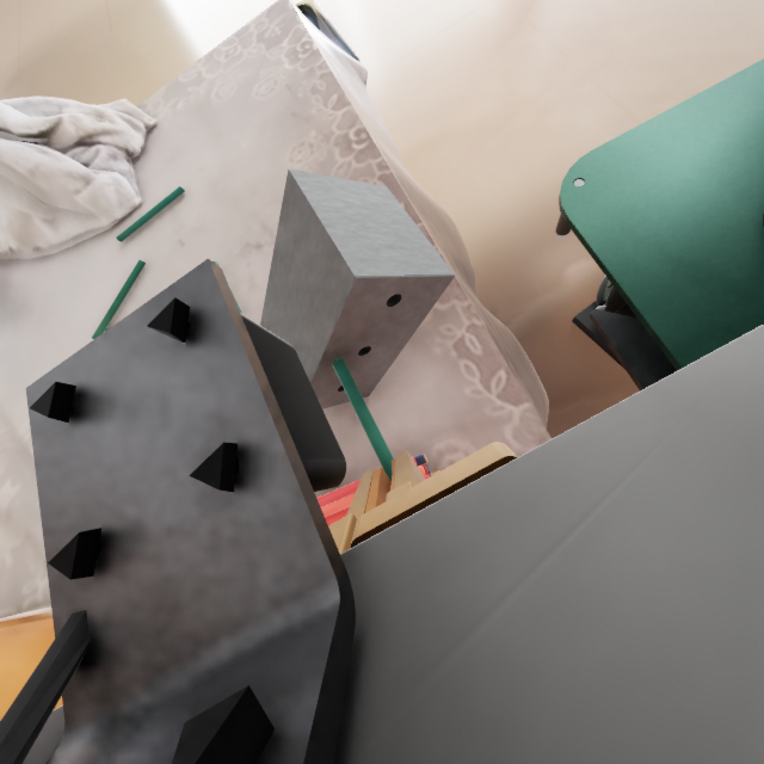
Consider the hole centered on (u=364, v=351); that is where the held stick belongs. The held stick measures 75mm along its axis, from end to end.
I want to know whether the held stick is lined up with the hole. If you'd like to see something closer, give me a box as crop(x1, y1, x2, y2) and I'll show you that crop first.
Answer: crop(280, 300, 400, 420)
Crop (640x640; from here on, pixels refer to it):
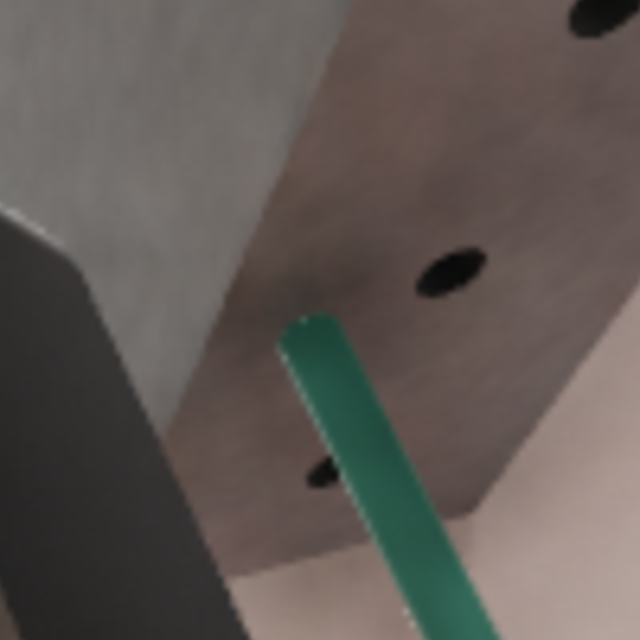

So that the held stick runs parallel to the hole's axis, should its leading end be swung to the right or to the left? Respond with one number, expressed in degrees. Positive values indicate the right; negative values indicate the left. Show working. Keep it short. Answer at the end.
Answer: Leading end at [305, 330]
20 mm back along its center line: [419, 556]
If it were straight, that would be at [422, 552]
The difference has a component of 4.6 px to the left
At about 14.16 px/mm, that's 4.6 / 14.16 = 0.3 mm
Its tail end leans asin(0.3 / 20) = 1° that way, so its leading end points to the right
So: -1

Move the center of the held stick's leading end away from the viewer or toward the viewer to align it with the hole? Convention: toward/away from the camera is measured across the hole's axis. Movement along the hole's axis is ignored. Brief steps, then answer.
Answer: Leading end at [305, 330], hole at [451, 273]
Gap along the axis ≈ 2.4 mm
Pushed straight in, it lands at [292, 304]
Its miss has a component of 46.7 px toward the viewer
Scale that way ≈ 6.02 px/mm
Offset = 46.7 / 6.02 = 7.8 mm
So: Away

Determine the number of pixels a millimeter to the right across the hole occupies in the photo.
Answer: 12.5

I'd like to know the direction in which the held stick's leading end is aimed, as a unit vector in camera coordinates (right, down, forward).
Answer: [-0.45, -0.83, 0.33]

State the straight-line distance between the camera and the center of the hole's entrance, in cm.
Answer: 14.0 cm
